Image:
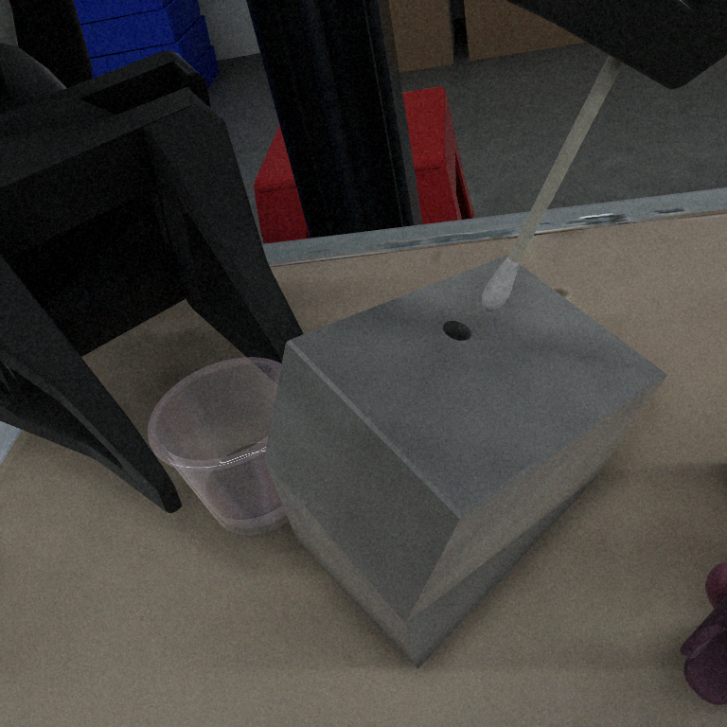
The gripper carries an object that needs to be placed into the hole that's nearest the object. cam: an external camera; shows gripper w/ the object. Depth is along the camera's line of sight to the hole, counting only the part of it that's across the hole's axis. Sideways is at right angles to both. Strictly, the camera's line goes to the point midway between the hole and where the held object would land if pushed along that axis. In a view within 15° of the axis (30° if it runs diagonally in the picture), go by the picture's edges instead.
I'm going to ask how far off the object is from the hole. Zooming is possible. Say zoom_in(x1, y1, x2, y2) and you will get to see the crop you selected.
zoom_in(360, 160, 590, 390)
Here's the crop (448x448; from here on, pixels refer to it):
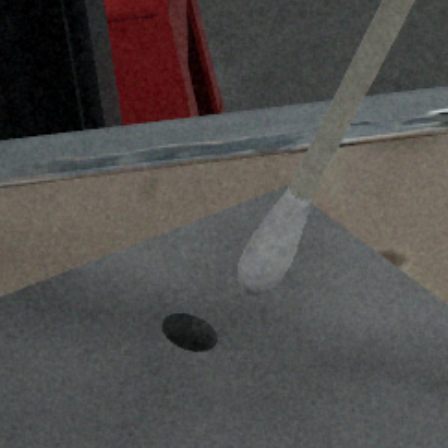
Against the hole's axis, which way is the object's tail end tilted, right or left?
Right
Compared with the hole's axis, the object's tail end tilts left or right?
Right
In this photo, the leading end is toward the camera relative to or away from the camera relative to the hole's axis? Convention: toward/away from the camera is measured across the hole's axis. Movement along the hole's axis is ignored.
Away
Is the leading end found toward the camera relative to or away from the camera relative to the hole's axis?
Away
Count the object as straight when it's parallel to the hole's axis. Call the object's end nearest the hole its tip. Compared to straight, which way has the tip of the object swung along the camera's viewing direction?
Away from the camera
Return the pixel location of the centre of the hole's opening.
(189, 332)
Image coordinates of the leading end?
(249, 291)
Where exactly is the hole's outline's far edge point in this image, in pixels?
(196, 316)
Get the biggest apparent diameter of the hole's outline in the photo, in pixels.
58 px
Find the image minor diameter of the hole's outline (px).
35 px
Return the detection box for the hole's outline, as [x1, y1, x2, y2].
[161, 313, 217, 351]
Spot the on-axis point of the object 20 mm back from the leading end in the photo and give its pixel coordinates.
(325, 144)
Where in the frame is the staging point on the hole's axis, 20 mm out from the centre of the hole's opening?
(250, 179)
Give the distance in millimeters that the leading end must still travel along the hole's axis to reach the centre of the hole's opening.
6 mm
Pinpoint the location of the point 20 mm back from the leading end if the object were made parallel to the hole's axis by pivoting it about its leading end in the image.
(317, 131)
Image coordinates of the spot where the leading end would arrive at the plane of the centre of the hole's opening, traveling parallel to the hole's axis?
(231, 334)
